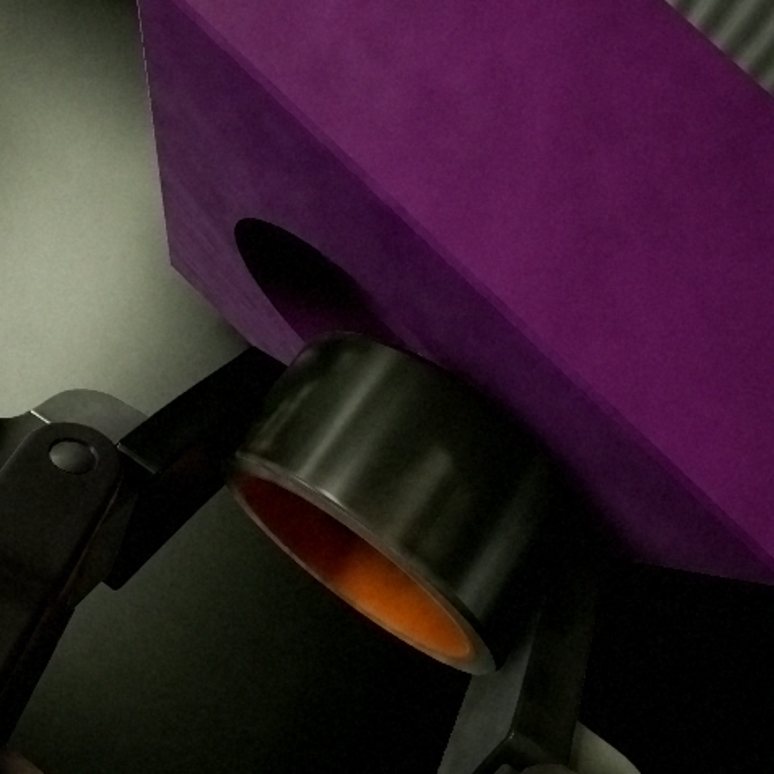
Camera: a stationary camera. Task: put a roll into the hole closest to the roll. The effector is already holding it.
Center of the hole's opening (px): (350, 341)
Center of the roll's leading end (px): (431, 439)
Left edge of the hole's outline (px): (234, 233)
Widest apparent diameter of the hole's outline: 333 px
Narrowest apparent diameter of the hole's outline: 83 px
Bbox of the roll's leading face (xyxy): [304, 328, 583, 543]
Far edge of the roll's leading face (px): (390, 471)
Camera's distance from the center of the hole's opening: 13.5 cm
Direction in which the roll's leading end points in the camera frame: [0.61, -0.72, 0.33]
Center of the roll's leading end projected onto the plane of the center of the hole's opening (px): (451, 418)

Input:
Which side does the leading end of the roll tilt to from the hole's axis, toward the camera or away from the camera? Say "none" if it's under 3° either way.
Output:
Away

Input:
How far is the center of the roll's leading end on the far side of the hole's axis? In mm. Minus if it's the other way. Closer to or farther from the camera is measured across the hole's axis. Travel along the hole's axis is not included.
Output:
-7.3

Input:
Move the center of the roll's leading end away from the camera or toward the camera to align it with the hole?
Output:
Away

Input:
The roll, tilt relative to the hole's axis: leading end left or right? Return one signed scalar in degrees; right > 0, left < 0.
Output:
-6
